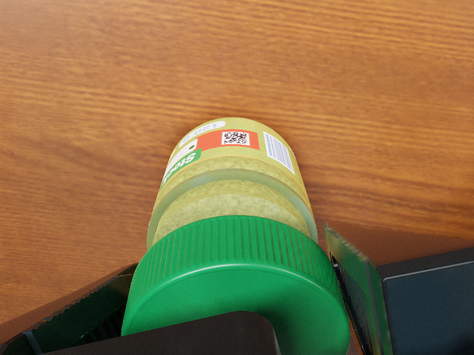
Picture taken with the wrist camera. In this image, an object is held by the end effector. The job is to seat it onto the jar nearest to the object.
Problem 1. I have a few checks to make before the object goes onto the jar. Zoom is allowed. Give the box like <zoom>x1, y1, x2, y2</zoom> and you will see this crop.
<zoom>100, 75, 380, 355</zoom>
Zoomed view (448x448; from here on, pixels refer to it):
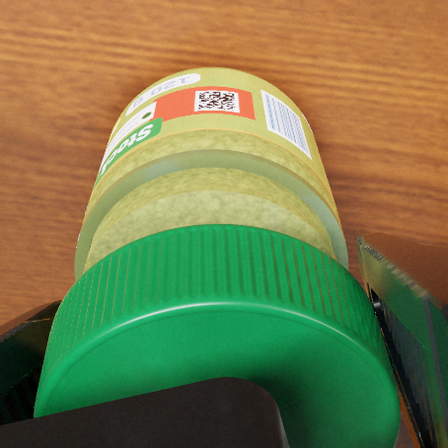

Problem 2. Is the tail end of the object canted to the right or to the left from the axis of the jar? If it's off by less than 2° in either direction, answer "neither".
neither

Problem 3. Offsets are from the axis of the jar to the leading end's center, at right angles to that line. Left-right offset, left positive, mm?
-1 mm

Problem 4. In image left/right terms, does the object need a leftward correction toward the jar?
Yes

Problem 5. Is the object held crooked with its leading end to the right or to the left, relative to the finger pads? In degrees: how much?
0°

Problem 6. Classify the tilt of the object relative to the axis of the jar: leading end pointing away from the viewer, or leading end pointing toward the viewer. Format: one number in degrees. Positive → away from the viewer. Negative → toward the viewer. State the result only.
-4

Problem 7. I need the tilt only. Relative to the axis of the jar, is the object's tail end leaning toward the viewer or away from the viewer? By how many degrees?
away, 4°
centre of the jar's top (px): (211, 306)
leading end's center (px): (215, 356)
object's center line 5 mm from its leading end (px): (216, 375)
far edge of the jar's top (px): (212, 403)
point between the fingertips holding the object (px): (215, 290)
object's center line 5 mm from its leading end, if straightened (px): (215, 374)
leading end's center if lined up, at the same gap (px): (212, 356)
